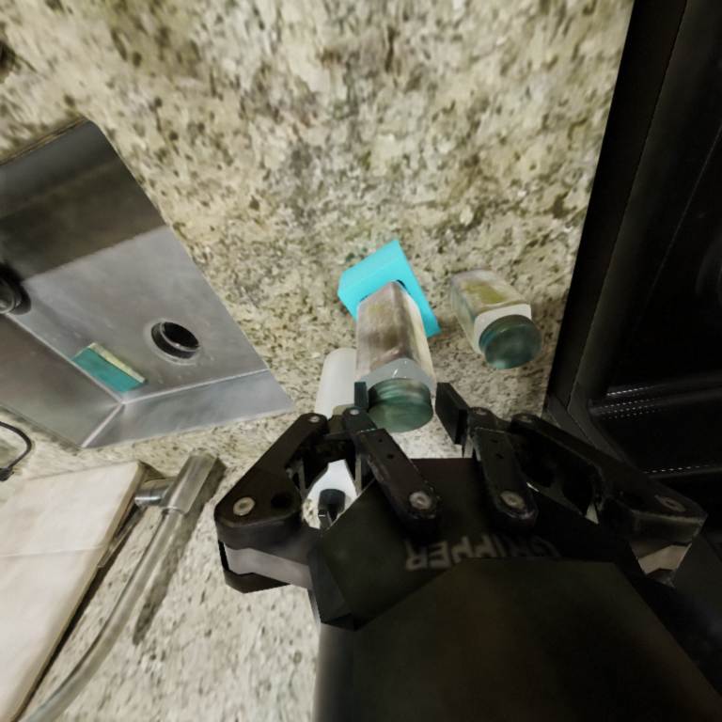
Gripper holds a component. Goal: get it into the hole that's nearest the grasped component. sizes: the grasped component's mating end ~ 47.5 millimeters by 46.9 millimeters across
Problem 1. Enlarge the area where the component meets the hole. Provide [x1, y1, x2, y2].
[250, 240, 470, 460]
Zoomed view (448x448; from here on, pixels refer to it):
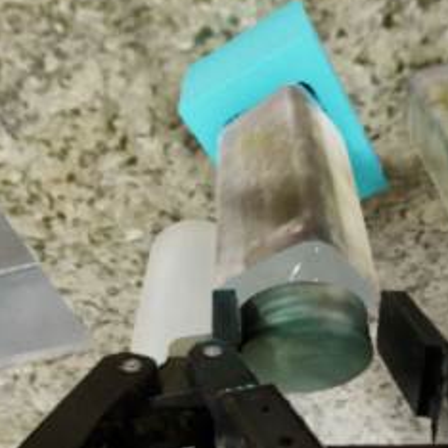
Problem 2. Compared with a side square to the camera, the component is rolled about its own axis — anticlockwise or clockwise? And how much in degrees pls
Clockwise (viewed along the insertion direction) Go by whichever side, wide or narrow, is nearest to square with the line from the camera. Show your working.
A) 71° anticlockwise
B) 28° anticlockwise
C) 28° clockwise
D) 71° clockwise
Across its leading end, its midline runs from (242, 162) to (323, 109)
Square to the camera, that would run from (232, 145) to (330, 128)
So it's rolled about 28° anticlockwise
So: B
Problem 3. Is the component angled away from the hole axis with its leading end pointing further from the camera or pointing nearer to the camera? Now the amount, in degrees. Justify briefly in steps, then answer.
Leading end at (281, 136)
50 mm back along its center line: (291, 212)
If it were straight, that would be at (289, 197)
The difference has a component of 16.3 px further from the camera
At about 2.09 px/mm, that's 16.3 / 2.09 = 7.8 mm
Its rear end leans asin(7.8 / 50) = 9° that way, so its leading end points nearer to the camera
So: 9° nearer
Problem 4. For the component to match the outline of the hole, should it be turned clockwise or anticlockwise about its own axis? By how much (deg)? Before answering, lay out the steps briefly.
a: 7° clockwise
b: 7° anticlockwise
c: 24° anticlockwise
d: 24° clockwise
Across its leading end, its midline runs from (242, 162) to (323, 109)
Matched to the hole, that would run from (238, 158) to (326, 114)
So it's rolled about 7° anticlockwise
So: a
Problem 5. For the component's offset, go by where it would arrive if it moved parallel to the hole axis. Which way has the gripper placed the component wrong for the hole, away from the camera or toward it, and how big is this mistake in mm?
Toward the camera, 6.2 mm.
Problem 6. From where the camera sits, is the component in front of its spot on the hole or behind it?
in front
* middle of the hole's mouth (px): (283, 142)
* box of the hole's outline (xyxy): [212, 73, 350, 200]
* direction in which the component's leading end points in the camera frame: [-0.01, -0.74, 0.67]
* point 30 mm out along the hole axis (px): (287, 175)
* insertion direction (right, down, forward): [0.02, -0.63, 0.77]
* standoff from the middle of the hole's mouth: 5.8 mm
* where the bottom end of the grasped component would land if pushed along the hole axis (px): (280, 131)
